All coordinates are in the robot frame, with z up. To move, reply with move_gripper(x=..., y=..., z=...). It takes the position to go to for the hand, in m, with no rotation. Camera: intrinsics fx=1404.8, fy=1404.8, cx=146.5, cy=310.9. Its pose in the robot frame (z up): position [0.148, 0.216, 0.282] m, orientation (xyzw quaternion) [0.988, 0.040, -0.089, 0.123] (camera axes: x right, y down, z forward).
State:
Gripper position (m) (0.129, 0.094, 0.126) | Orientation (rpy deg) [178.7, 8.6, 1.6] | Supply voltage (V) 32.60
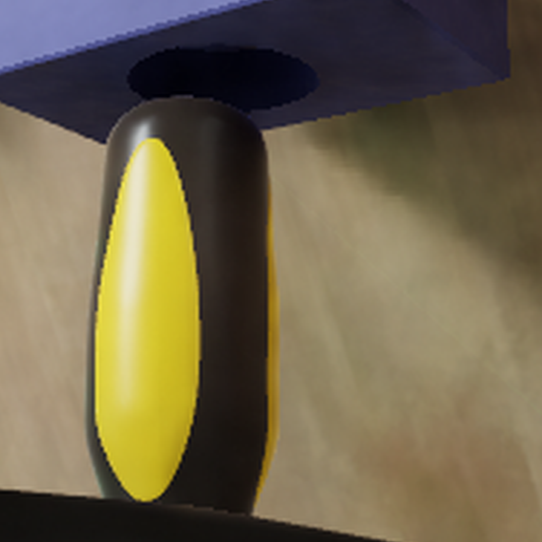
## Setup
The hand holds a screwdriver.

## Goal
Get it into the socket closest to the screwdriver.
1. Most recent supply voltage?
32.60 V

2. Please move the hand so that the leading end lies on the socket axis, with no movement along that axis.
move_gripper(x=0.134, y=0.094, z=0.125)
